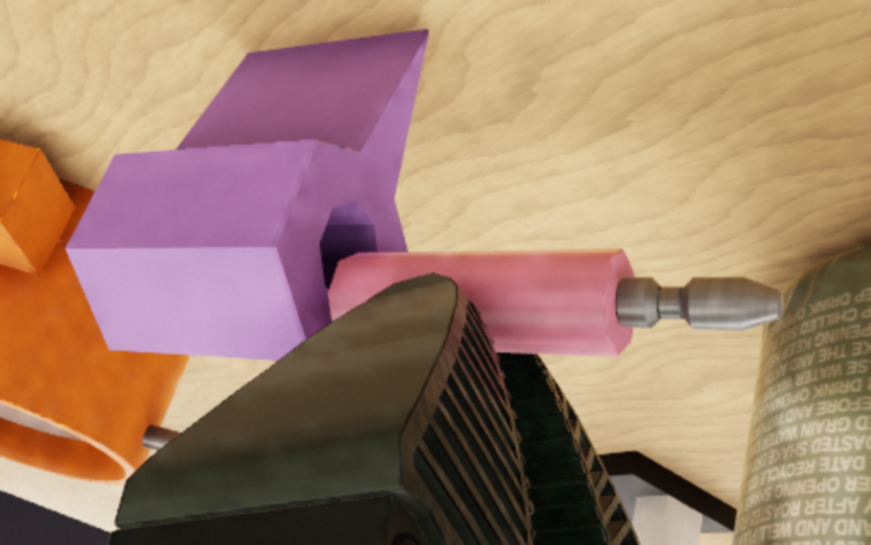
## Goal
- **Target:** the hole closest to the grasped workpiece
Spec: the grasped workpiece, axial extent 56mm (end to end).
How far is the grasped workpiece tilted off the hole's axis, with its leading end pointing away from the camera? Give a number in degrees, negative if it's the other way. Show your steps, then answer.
If it were straight, the grasped workpiece would be seen about 57° from end-on
It's seen about 57° from end-on
Its back end leans 57 - 57 = 0°
Answer: 0

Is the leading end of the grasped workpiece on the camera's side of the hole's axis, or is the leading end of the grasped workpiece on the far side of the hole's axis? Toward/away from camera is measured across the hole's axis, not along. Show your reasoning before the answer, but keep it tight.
Leading end at (353, 299), hole at (350, 253)
Gap along the axis ≈ 1.7 mm
Pushed straight in, it lands at (342, 299)
Its miss has a component of 7.2 px towards the camera
Scale that way ≈ 4.01 px/mm
Offset = 7.2 / 4.01 = 1.8 mm
Answer: Camera's side

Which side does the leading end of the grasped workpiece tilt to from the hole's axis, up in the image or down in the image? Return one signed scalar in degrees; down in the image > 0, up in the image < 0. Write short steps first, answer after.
Leading end at (353, 299)
50 mm back along its center line: (725, 303)
If it were straight, that would be at (725, 308)
The difference has a component of 4.9 px up in the image
At about 8.9 px/mm, that's 4.9 / 8.9 = 0.6 mm
Its back end leans asin(0.6 / 50) = 1° that way, so its leading end points down in the image
Answer: 1

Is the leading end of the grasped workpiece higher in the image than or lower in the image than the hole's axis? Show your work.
Leading end at (353, 299), hole at (350, 253)
Gap along the axis ≈ 1.7 mm
Pushed straight in, it lands at (342, 299)
Its miss has a component of 45.3 px down in the image
Scale that way ≈ 7.17 px/mm
Offset = 45.3 / 7.17 = 6.3 mm
Answer: Lower

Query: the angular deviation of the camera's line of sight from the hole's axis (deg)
56

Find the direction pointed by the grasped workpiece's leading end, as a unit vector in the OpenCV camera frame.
[-0.88, 0.00, 0.48]

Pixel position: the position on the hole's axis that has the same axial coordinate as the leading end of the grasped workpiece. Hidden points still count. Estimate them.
(361, 253)
